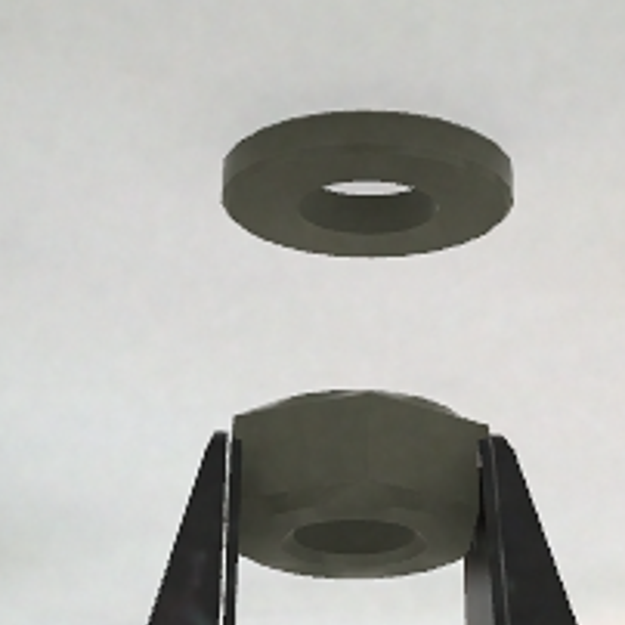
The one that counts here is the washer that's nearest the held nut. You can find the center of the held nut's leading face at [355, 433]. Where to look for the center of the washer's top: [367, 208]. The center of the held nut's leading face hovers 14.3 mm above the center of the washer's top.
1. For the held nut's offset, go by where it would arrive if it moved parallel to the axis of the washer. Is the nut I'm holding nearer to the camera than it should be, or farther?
It's nearer than it should be.
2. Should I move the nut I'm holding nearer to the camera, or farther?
I should move it farther.
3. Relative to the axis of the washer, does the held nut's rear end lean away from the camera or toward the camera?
toward
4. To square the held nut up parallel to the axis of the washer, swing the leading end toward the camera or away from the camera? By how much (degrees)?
toward, 5°
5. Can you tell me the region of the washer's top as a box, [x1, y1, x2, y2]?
[220, 150, 514, 259]
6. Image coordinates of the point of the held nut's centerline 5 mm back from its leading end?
[354, 518]
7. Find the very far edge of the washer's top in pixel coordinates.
[366, 260]
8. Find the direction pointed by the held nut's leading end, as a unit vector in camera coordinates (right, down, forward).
[-0.01, -0.88, 0.47]
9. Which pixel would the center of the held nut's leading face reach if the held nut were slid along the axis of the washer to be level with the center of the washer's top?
[357, 198]
